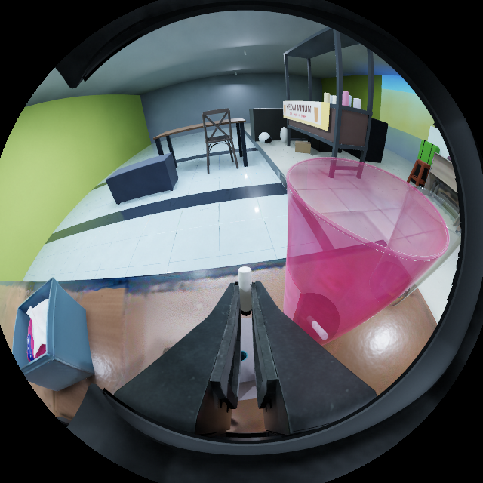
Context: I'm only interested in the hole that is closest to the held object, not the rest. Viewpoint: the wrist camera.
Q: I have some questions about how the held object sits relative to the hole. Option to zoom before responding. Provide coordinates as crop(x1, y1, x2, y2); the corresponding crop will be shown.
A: crop(190, 260, 310, 380)
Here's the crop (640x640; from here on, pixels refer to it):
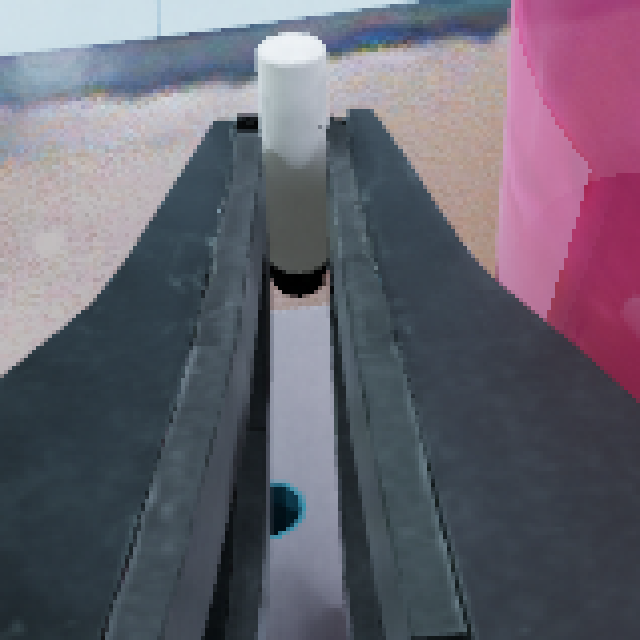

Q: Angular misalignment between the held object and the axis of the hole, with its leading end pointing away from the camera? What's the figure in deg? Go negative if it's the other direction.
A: 1

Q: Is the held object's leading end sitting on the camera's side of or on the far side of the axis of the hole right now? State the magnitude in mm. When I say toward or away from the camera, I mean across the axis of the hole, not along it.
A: 6.1 mm to the far side

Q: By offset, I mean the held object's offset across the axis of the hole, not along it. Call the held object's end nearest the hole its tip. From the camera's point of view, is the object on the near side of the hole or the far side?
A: The far side.

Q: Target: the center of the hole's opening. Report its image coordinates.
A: (268, 509)

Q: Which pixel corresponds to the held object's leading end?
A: (298, 291)

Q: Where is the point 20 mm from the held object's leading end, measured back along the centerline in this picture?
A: (292, 139)

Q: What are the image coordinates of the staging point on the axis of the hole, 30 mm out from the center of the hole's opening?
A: (258, 344)

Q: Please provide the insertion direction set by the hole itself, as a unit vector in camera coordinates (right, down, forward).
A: [0.03, 0.96, 0.28]

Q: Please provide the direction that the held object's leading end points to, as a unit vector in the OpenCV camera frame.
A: [0.04, 0.95, 0.30]

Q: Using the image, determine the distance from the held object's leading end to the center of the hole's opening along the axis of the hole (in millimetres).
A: 32.2

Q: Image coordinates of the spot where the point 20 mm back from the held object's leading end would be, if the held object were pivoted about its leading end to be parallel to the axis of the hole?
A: (294, 136)

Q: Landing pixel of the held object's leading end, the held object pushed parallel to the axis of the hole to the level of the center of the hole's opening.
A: (302, 472)

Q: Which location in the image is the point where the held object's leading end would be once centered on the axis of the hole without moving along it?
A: (257, 329)
